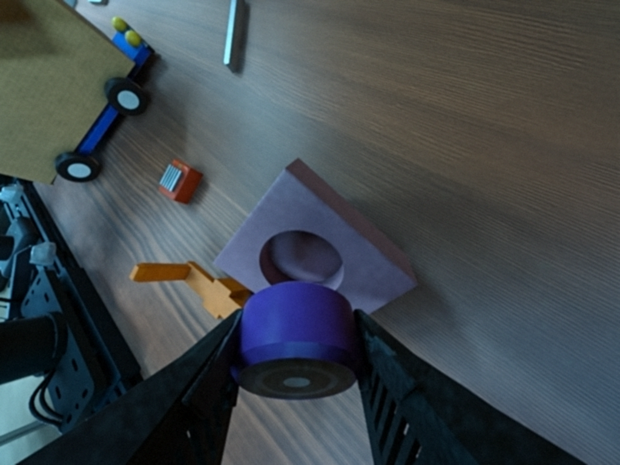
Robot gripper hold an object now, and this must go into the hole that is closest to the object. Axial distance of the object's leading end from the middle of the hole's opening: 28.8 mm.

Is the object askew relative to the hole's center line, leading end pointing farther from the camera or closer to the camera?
closer

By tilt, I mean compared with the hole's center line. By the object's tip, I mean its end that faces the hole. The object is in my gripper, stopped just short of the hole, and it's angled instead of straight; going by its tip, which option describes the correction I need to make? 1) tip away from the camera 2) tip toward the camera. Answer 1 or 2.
1

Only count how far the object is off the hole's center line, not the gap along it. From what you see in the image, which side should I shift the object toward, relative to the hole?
The left

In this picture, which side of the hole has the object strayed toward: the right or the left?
It has strayed toward the right.

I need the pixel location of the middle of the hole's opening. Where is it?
[300, 268]

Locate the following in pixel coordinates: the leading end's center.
[298, 310]

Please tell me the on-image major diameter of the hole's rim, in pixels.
86

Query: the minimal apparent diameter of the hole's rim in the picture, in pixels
67

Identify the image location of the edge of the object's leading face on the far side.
[289, 334]

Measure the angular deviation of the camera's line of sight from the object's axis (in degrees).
58.2

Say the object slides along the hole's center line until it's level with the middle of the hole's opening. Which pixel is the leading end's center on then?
[309, 269]

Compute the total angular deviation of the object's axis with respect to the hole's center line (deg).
14.3
